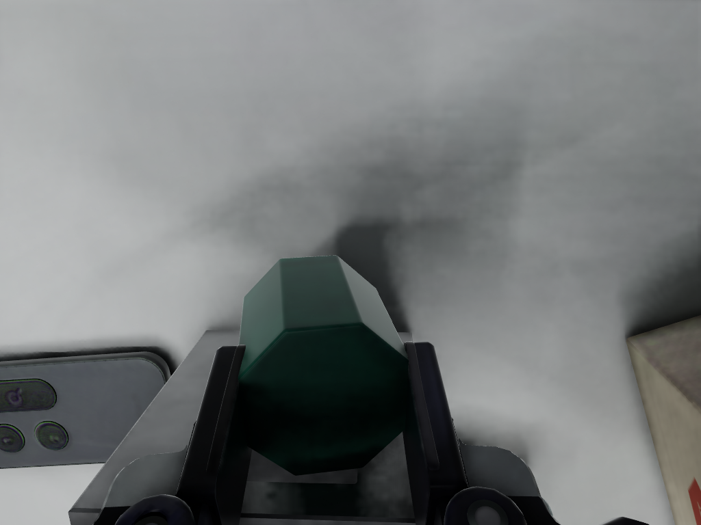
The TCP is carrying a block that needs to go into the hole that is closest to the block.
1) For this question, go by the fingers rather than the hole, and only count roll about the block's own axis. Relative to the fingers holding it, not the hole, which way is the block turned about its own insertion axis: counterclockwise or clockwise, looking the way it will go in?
Counterclockwise

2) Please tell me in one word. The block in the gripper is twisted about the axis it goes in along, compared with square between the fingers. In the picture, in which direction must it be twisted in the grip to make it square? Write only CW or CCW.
CW

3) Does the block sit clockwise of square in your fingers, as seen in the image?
No

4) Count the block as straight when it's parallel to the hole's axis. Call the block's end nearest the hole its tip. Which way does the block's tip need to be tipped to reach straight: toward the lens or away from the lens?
Toward the lens, by 5°.

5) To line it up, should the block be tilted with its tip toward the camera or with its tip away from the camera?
Tilt it 5° with its tip toward the camera.

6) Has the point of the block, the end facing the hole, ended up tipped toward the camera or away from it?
Away from it

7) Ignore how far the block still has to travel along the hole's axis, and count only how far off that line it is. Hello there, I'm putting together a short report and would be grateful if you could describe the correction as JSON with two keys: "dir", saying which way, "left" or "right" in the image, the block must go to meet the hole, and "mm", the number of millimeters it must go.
{"dir": "left", "mm": 9.1}

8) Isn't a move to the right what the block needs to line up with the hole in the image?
No

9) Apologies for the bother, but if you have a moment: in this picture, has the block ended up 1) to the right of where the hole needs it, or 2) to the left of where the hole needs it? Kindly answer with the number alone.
1

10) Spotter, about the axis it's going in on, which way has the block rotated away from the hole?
Counterclockwise

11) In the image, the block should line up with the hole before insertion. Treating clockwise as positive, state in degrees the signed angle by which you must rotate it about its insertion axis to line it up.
+11°
